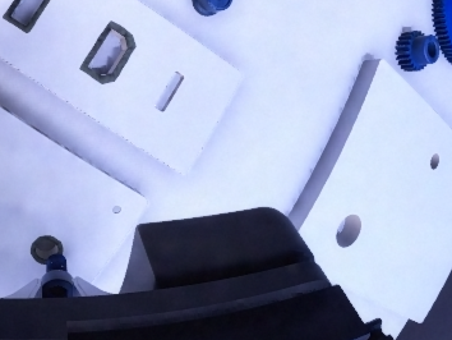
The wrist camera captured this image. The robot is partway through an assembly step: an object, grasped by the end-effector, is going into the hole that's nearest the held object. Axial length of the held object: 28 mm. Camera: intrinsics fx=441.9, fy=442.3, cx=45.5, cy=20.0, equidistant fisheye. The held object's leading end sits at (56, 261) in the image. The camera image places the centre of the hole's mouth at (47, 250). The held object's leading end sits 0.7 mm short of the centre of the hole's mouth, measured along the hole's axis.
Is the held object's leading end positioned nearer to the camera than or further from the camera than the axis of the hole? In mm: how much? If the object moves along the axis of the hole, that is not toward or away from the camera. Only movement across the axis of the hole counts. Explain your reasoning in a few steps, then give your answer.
Leading end at (56, 261), hole at (47, 250)
Gap along the axis ≈ 0.7 mm
Pushed straight in, it lands at (56, 261)
Its miss has a component of 11.9 px further from the camera
Scale that way ≈ 2.19 px/mm
Offset = 11.9 / 2.19 = 5.4 mm
=> Further, 5.4 mm
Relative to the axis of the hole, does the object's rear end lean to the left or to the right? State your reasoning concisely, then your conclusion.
Leading end at (56, 261)
20 mm back along its center line: (57, 283)
If it were straight, that would be at (60, 283)
The difference has a component of 3.4 px to the left
At about 2.79 px/mm, that's 3.4 / 2.79 = 1.2 mm
Its rear end leans asin(1.2 / 20) = 3° that way, so its leading end points to the right
=> Left
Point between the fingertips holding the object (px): (55, 286)
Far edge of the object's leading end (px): (57, 270)
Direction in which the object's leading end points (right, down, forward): [0.01, 0.11, 0.99]
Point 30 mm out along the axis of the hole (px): (51, 282)
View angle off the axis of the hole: 23°
